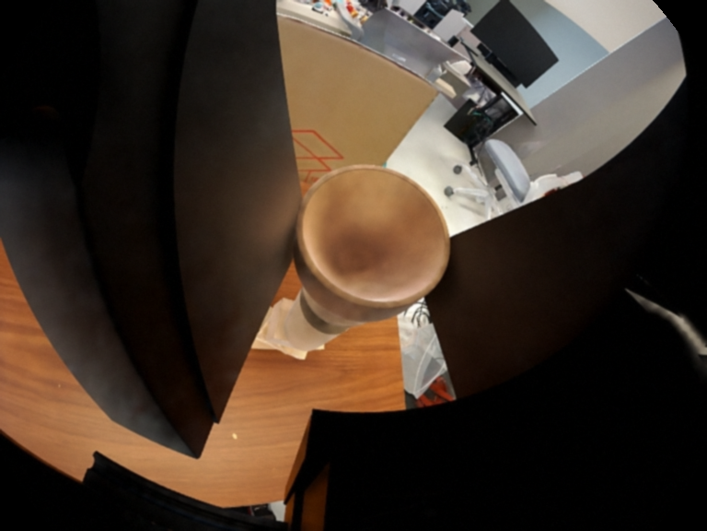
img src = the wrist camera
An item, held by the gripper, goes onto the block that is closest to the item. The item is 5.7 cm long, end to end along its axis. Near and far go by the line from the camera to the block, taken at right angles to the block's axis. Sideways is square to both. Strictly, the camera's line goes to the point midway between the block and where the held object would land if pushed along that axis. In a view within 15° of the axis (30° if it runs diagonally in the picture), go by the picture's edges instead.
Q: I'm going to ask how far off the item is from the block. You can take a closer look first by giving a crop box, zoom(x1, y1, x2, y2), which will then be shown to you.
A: zoom(240, 170, 490, 420)
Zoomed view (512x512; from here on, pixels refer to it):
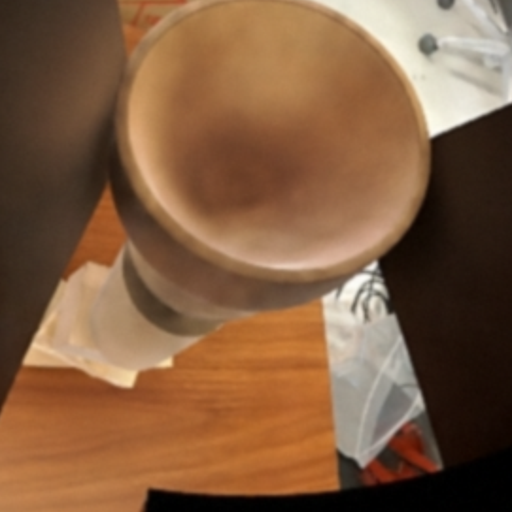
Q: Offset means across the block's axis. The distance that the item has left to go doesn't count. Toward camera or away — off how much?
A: 7.5 mm away from the camera.
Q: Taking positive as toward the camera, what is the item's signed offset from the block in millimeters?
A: -7.5 mm
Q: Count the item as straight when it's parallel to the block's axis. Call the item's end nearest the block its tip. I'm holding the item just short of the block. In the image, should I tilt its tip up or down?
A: Up
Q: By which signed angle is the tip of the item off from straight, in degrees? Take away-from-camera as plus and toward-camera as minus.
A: +17°
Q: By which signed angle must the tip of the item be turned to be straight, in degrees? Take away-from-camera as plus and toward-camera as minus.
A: -17°
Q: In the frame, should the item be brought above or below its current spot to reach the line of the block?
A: Below
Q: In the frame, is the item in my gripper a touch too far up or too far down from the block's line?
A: up
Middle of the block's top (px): (186, 270)
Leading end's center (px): (216, 233)
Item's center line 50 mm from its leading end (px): (271, 141)
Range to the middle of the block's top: 13.3 cm
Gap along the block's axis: 7.4 mm
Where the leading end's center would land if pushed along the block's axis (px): (202, 240)
